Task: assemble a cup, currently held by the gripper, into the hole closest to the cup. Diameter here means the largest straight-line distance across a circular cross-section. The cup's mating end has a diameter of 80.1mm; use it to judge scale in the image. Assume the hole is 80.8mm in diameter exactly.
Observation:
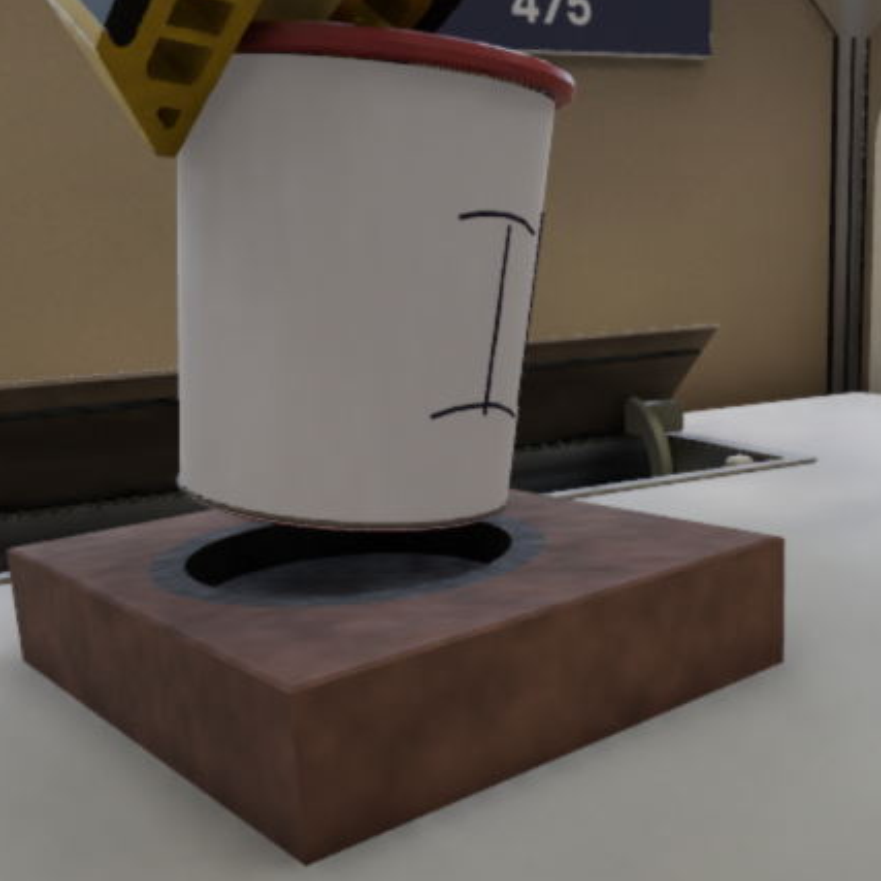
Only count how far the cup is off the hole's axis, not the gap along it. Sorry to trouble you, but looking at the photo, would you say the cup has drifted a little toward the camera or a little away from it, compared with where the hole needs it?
toward
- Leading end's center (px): (346, 493)
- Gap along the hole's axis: 14.8 mm
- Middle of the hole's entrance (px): (350, 548)
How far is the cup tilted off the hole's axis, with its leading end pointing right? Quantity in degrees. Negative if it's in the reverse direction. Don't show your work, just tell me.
-8
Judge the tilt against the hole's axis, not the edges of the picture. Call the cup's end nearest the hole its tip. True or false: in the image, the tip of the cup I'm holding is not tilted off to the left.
False
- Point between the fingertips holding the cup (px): (183, 149)
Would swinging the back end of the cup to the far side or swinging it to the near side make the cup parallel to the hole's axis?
Far side
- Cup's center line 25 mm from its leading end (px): (351, 391)
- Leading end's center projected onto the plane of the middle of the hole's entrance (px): (350, 551)
